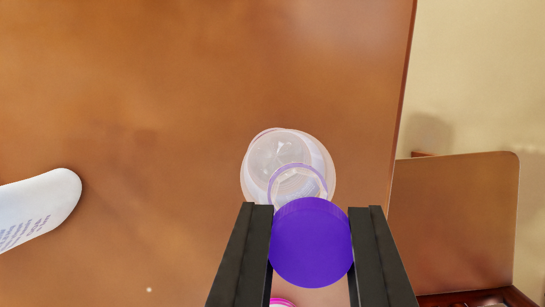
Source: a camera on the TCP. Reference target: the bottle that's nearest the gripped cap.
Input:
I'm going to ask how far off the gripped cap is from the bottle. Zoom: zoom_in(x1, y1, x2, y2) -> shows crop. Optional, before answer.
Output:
zoom_in(210, 130, 380, 300)
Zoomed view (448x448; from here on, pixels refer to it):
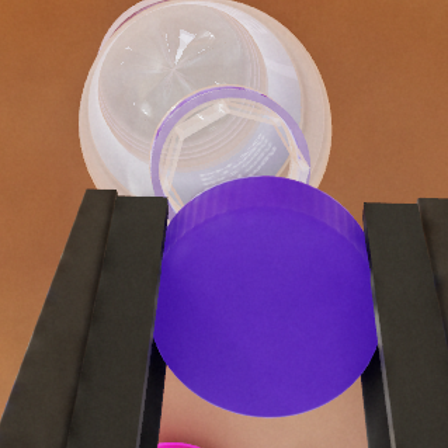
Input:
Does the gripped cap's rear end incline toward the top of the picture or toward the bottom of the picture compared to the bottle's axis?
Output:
down
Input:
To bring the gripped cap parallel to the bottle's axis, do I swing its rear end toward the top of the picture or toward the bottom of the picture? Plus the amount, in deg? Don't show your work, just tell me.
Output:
9° up
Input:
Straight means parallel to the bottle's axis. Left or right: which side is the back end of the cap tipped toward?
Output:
Left
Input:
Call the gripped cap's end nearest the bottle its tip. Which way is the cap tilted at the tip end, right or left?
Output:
Right
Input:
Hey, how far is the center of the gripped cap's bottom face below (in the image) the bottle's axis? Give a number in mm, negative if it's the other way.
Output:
7.8
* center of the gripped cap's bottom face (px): (263, 278)
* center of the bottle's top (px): (236, 178)
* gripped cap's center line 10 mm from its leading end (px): (264, 312)
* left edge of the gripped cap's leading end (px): (154, 272)
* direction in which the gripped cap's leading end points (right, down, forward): [0.10, -0.24, 0.96]
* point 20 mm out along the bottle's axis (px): (251, 204)
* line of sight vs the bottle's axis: 14°
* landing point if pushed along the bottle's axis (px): (236, 220)
